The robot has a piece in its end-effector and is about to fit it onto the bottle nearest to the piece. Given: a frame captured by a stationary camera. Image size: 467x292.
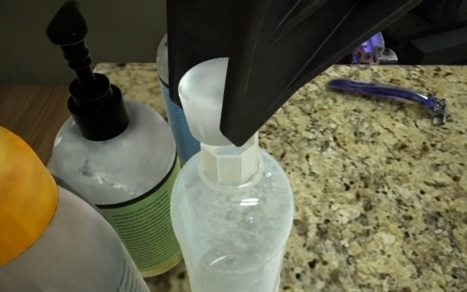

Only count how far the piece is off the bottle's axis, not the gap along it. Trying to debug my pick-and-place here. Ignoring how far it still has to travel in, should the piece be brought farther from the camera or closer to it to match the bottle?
Closer
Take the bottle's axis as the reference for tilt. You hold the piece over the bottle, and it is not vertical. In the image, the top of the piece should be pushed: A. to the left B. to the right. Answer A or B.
B
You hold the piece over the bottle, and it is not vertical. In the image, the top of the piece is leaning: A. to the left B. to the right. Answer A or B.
A
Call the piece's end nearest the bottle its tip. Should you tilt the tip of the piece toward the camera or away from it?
away
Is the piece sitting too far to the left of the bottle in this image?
Yes
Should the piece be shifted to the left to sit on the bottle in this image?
No
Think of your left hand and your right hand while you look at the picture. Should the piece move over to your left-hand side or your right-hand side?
It should move over to the right-hand side.
